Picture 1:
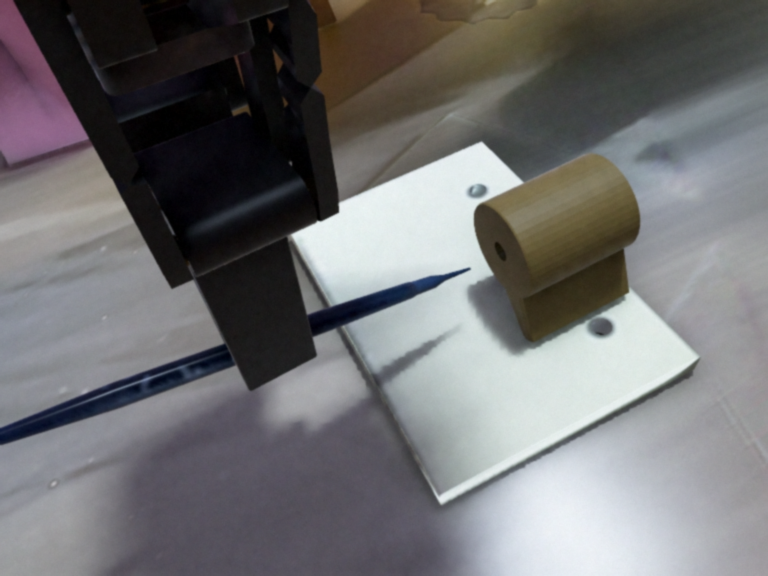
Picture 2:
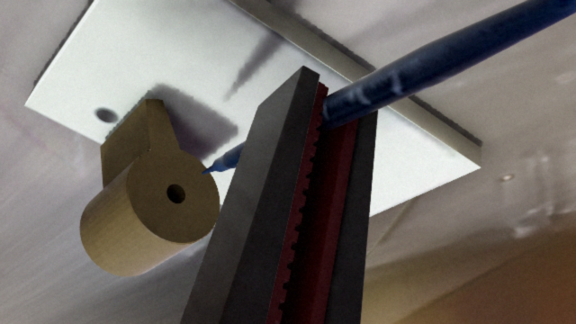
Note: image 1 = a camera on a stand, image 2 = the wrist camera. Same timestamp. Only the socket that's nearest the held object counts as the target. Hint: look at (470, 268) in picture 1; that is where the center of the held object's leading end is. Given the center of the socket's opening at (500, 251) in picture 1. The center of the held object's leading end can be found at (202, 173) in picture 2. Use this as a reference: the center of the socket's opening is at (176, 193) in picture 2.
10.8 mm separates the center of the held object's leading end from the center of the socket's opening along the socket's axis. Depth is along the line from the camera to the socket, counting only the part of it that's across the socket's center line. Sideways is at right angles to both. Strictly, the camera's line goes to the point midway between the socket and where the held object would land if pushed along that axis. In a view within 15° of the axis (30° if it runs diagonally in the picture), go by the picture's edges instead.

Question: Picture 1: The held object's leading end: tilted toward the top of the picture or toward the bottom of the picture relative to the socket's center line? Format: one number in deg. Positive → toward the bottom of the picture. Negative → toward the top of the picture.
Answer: 5
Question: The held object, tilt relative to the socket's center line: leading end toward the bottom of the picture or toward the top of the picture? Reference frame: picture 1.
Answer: down
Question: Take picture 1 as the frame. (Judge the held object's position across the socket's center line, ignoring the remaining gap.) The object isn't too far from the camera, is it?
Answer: Yes, it is.
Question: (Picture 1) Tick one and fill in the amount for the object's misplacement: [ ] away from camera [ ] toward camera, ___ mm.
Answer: Away from camera, 6.9 mm
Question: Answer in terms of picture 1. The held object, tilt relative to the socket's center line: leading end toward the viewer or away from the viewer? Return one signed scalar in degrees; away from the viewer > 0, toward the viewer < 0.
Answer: 17
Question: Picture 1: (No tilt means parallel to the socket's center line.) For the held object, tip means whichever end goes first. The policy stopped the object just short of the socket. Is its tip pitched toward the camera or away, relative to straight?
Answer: Its tip is pitched away from the camera.
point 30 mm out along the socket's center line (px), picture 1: (427, 287)
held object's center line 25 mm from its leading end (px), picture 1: (413, 288)
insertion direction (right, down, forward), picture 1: [0.89, -0.43, 0.16]
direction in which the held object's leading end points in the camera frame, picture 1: [0.85, -0.30, 0.43]
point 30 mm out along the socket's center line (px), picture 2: (219, 161)
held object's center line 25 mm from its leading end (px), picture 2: (229, 160)
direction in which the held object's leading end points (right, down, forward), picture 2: [-0.46, 0.18, 0.87]
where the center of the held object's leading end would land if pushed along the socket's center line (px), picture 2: (188, 184)
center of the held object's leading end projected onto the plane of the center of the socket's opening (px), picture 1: (495, 256)
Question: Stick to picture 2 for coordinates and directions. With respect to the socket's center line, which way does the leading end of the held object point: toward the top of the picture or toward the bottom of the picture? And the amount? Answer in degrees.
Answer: 4° up
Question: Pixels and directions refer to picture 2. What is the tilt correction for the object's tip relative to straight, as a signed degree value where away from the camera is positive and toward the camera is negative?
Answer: -17°
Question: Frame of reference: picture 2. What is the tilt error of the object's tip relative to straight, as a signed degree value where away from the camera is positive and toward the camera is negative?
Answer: +17°
